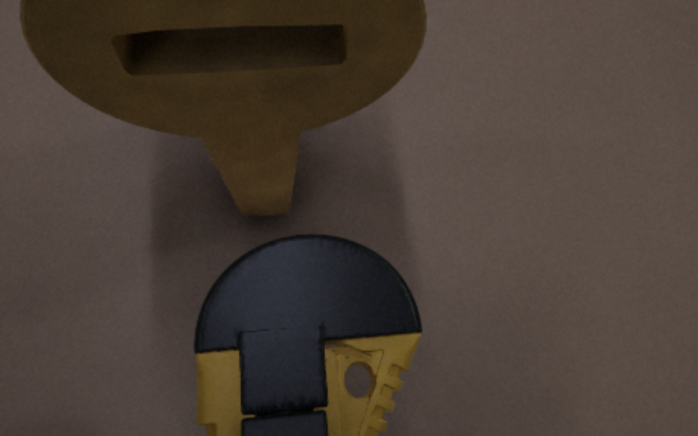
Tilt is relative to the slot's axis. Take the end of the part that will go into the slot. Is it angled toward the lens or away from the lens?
Toward the lens

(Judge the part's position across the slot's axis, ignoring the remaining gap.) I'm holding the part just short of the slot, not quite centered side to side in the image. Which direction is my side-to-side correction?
Leftward.

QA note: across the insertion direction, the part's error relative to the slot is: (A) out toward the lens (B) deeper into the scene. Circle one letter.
B
